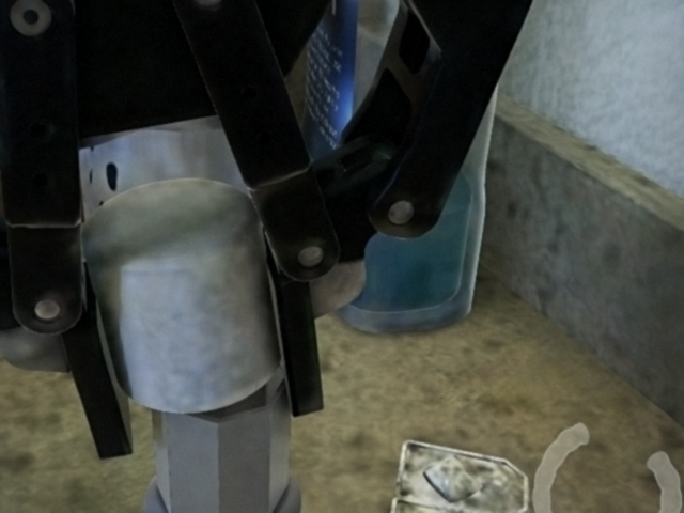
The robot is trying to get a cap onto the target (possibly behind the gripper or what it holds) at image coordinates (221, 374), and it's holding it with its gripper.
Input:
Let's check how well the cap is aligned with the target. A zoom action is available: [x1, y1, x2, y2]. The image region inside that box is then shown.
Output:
[20, 200, 330, 510]
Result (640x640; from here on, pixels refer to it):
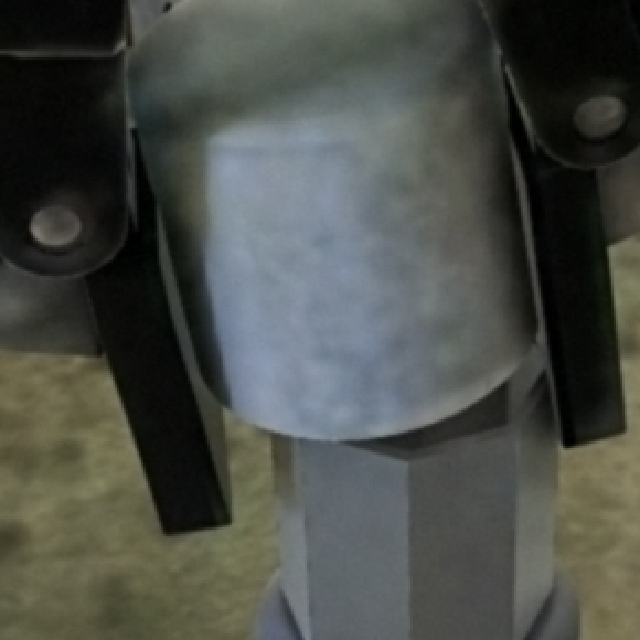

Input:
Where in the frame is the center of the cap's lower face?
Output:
(372, 337)

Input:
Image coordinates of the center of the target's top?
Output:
(416, 361)

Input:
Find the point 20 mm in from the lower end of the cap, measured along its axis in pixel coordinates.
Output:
(342, 178)

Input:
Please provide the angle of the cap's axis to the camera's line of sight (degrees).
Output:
52

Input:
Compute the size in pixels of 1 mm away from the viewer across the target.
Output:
6.2

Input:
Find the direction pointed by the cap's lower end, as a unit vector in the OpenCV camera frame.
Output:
[0.07, 0.84, 0.54]

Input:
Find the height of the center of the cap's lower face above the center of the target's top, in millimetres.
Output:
2

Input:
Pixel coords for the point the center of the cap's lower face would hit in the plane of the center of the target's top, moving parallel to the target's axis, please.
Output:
(372, 352)

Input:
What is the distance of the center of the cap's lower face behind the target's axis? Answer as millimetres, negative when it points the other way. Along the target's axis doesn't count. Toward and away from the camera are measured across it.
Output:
+2

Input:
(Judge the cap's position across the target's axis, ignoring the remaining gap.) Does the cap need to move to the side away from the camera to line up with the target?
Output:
No

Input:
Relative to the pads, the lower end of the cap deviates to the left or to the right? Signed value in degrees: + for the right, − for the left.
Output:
-1

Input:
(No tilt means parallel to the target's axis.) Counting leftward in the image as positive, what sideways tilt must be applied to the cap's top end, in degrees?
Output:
-7°

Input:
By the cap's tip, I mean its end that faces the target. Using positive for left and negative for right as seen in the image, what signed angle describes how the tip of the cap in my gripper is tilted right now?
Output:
-7°
